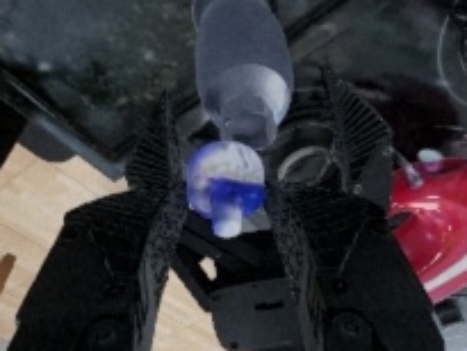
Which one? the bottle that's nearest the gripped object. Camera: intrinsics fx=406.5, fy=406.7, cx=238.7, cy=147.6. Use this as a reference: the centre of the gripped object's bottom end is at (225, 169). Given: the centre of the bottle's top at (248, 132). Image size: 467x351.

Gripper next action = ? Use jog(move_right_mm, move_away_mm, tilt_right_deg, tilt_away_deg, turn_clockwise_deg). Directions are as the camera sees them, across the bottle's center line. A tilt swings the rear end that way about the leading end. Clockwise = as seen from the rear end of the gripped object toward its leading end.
jog(10.6, -3.7, 1, 1, 0)
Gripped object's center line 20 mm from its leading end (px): (226, 205)
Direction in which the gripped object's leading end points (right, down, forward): [-0.04, -0.61, 0.79]
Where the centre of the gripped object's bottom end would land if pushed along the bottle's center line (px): (224, 141)
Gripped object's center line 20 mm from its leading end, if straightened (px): (227, 206)
